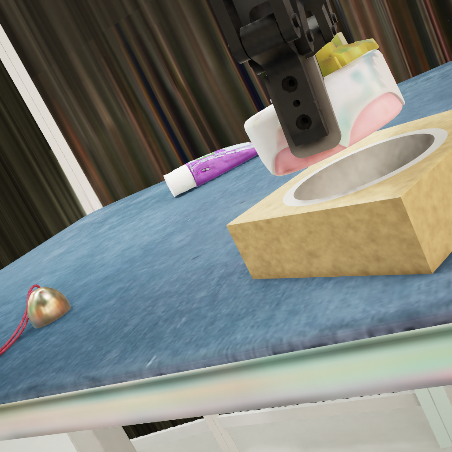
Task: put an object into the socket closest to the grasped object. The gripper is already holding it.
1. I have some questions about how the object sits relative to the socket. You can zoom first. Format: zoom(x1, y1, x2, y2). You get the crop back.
zoom(192, 50, 452, 310)
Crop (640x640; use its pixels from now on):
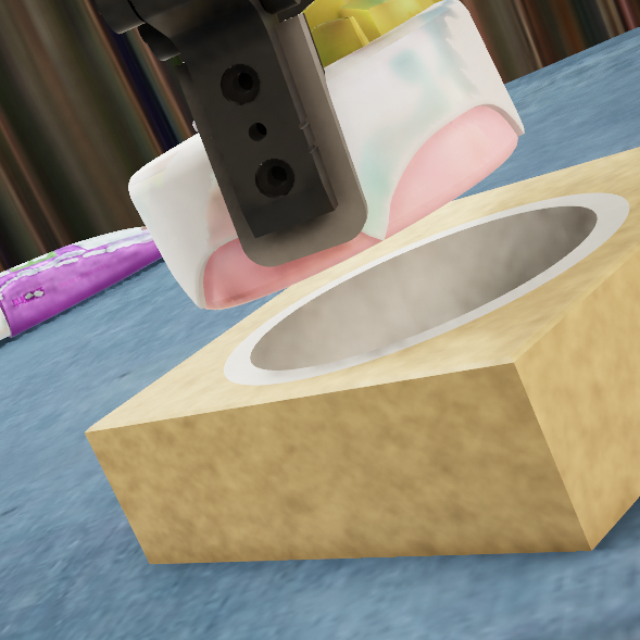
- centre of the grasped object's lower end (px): [355, 227]
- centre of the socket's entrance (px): [415, 286]
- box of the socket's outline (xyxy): [250, 205, 597, 370]
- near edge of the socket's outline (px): [435, 327]
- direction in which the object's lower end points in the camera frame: [0.49, 0.86, 0.17]
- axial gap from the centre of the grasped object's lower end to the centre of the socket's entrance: 16.6 mm
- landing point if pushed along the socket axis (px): [388, 304]
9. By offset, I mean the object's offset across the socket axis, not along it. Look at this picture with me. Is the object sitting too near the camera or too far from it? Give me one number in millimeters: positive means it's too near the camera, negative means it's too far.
+5.4 mm
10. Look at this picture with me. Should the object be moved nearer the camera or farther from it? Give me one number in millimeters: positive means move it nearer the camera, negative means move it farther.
-5.4 mm
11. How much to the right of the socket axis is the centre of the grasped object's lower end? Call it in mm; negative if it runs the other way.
-6.1
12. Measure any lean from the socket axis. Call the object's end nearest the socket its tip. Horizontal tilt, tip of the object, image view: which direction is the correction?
Left
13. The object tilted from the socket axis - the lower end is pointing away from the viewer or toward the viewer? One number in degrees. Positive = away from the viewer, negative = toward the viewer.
-2
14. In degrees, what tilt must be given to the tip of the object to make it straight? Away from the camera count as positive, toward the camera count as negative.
+2°
